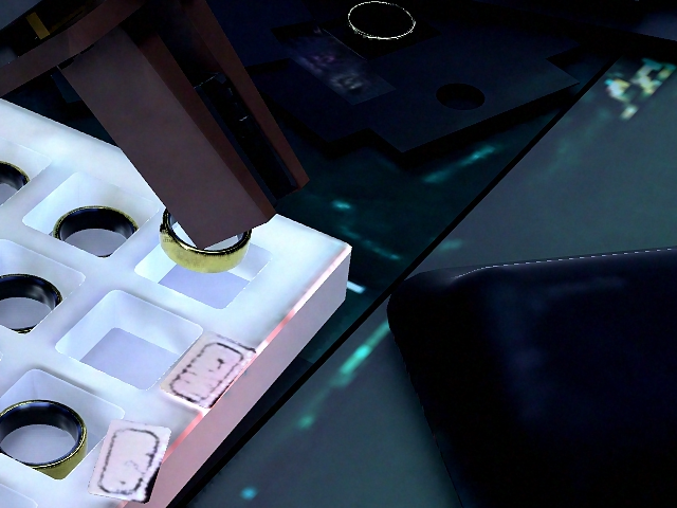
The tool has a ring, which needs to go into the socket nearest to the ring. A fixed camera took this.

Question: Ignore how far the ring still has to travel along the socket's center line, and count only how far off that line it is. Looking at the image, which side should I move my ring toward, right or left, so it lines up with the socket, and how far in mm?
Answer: Right, 0.7 mm
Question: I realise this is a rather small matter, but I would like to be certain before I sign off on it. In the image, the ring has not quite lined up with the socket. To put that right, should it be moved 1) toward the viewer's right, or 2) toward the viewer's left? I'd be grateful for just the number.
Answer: 1
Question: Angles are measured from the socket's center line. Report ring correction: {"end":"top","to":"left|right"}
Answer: {"end":"top","to":"left"}
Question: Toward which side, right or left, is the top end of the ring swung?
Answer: right
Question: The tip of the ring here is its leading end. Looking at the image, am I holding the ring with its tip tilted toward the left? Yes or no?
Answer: Yes
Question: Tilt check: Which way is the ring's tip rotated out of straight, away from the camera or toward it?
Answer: The tip is rotated 3.9° away from the camera.
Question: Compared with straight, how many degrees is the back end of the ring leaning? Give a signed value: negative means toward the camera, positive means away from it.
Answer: -3.9°
